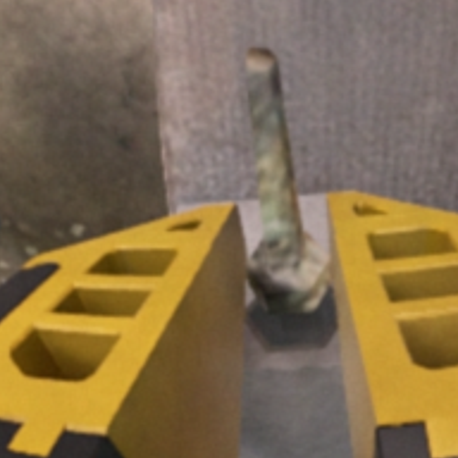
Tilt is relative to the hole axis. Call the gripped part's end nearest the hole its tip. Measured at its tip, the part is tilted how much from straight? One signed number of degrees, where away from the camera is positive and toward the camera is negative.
+6°
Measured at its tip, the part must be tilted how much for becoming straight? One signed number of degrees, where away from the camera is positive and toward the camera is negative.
-6°
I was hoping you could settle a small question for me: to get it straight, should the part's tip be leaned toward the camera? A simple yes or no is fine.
Yes
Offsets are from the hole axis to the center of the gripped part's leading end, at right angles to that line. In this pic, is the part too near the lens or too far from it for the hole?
Too near
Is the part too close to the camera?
Yes.
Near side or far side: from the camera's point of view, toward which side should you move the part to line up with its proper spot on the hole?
Far side
